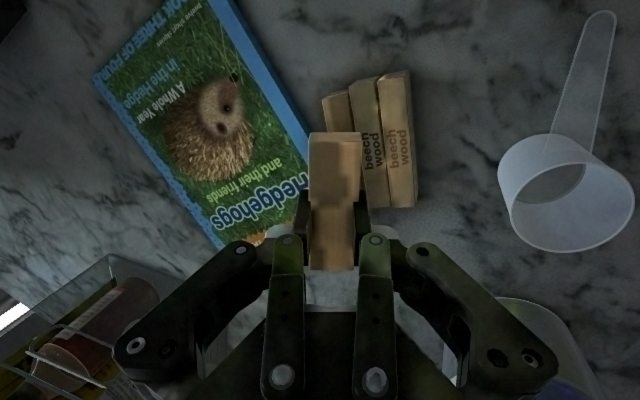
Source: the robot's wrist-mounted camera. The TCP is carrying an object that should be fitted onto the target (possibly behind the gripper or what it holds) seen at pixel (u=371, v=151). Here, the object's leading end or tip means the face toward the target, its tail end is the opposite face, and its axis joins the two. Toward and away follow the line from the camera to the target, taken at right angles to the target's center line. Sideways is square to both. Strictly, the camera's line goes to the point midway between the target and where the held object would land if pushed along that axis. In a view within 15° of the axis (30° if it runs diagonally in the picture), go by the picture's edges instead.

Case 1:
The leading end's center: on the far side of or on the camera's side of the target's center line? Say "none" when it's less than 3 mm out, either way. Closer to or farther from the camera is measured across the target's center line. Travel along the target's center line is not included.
far side
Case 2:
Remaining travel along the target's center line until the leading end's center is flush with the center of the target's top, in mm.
25.9 mm
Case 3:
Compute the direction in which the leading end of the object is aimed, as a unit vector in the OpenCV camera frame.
[0.04, -0.47, 0.88]
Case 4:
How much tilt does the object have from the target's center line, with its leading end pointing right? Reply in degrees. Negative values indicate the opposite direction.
-14
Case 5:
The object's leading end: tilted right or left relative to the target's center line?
left
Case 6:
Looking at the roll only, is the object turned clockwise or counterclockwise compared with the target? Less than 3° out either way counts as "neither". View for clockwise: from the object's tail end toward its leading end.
clockwise
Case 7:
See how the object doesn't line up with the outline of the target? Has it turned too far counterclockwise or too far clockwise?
clockwise
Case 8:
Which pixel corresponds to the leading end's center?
[333, 198]
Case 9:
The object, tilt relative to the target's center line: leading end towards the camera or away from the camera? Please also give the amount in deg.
6° away
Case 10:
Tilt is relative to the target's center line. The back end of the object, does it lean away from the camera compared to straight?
No
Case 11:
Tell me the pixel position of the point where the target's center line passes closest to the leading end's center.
[362, 167]
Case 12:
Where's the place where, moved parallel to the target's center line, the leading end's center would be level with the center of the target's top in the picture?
[344, 179]
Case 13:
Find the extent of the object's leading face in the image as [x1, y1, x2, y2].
[309, 131, 360, 254]
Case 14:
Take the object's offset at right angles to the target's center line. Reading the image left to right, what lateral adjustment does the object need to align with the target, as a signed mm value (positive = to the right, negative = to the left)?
+5.9 mm
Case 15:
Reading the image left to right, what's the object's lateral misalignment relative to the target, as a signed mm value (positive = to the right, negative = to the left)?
-5.9 mm
